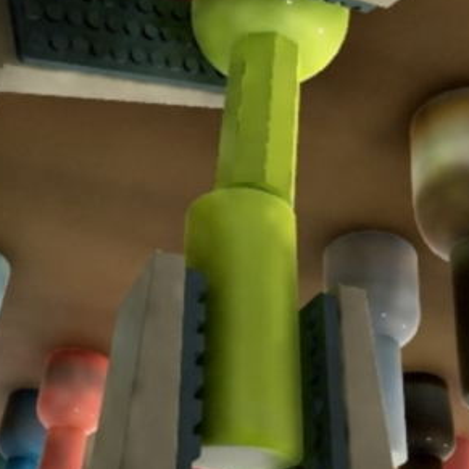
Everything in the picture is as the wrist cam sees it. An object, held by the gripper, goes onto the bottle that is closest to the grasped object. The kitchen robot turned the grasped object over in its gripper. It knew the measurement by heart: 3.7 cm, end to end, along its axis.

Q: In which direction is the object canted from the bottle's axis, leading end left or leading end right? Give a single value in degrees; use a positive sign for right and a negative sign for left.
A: -3
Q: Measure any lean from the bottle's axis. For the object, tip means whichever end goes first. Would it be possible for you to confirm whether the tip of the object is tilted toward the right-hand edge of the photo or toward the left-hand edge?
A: It is tilted toward the left-hand edge.
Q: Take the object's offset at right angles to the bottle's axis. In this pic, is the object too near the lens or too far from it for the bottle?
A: Too near
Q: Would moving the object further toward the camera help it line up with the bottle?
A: No
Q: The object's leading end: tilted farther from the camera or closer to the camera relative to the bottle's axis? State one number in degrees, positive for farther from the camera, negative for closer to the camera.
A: -3
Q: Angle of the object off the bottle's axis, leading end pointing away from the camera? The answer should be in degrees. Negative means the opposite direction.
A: -3
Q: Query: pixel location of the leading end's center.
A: (240, 214)
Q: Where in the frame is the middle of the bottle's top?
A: (253, 204)
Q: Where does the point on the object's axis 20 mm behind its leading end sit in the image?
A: (238, 338)
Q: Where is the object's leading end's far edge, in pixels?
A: (238, 240)
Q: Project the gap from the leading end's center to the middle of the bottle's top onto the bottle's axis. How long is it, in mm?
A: 3 mm
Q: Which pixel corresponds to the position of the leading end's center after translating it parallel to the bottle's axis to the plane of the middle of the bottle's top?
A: (241, 198)
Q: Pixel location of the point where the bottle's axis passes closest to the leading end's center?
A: (252, 221)
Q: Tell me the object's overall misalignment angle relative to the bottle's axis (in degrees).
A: 5
